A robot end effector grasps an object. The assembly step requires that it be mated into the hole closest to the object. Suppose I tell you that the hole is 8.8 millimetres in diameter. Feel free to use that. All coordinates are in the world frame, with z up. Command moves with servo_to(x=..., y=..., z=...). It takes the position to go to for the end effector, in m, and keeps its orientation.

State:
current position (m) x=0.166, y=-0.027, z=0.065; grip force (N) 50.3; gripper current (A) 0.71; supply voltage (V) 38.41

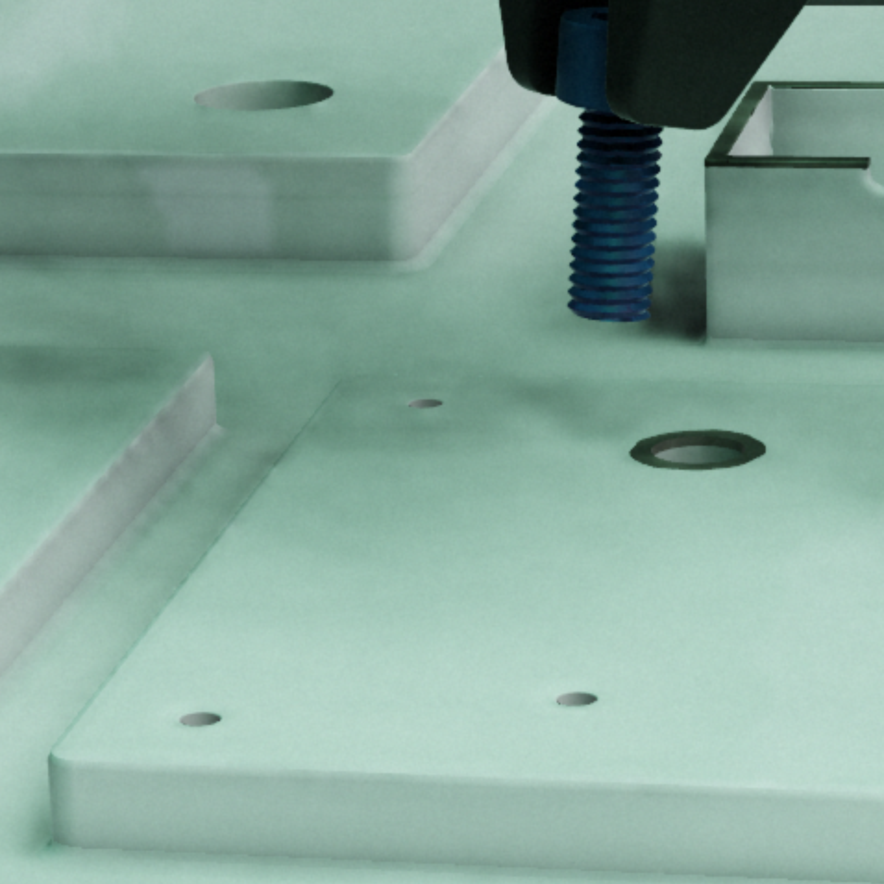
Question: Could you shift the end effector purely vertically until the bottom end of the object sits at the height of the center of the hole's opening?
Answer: servo_to(x=0.166, y=-0.027, z=0.052)
